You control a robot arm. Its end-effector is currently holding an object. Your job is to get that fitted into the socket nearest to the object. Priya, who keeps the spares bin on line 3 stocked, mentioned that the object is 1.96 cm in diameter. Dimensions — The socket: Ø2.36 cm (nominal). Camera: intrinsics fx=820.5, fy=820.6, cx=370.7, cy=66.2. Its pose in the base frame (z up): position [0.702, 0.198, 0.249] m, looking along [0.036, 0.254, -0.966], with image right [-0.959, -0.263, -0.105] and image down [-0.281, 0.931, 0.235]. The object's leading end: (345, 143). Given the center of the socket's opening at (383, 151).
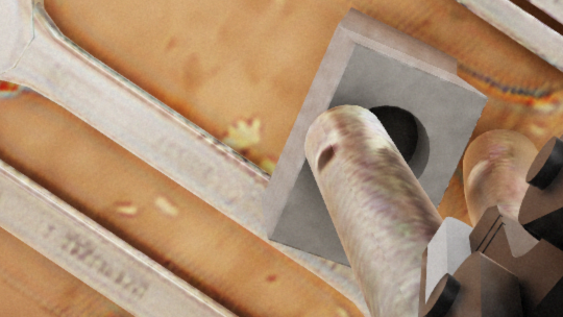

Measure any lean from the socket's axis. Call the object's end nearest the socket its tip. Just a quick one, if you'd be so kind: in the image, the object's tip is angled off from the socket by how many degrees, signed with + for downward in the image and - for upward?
-6°
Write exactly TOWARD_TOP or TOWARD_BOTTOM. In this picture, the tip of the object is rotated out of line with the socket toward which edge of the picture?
TOWARD_TOP
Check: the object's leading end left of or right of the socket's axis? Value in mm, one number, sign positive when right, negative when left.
-10.6
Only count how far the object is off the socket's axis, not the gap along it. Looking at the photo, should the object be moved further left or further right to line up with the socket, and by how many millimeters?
Further right, 10.6 mm
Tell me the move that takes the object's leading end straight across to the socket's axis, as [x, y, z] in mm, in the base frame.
[-10.9, 1.5, -3.0]
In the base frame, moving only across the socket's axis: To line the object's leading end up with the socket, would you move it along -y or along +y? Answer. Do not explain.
+y
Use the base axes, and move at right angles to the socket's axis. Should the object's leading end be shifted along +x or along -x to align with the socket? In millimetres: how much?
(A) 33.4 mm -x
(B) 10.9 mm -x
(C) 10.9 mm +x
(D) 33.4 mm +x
B
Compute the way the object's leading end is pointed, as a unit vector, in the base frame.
[0.33, 0.03, -0.94]
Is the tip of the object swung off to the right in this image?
No.
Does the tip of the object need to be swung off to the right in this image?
Yes.
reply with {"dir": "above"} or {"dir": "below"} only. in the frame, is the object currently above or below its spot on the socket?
{"dir": "above"}
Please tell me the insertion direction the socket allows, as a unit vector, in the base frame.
[0.27, 0.11, -0.96]
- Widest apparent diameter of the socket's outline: 95 px
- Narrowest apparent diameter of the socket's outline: 89 px
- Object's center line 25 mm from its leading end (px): (368, 188)
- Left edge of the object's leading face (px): (304, 146)
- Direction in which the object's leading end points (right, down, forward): [-0.22, -0.29, 0.93]
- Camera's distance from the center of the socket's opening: 20.5 cm
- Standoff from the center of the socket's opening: 5.2 mm
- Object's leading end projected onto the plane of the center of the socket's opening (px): (341, 137)
